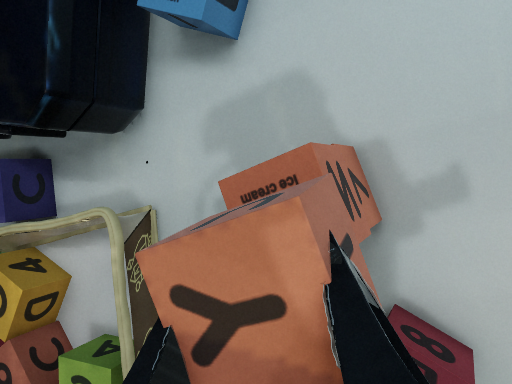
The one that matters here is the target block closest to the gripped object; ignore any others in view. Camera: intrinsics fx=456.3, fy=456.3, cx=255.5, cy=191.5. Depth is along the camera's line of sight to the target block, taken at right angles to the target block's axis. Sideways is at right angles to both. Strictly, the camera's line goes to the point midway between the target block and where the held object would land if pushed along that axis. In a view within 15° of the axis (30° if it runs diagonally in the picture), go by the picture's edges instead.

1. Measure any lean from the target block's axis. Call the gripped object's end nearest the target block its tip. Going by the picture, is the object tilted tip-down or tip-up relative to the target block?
tip-up
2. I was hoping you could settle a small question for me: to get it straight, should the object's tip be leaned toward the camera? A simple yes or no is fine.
Yes
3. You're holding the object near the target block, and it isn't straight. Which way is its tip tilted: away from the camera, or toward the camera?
away
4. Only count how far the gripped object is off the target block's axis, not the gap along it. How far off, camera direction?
12.2 mm too close to the camera.
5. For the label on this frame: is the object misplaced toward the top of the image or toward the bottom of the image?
Bottom
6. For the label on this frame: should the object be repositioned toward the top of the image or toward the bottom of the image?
Top
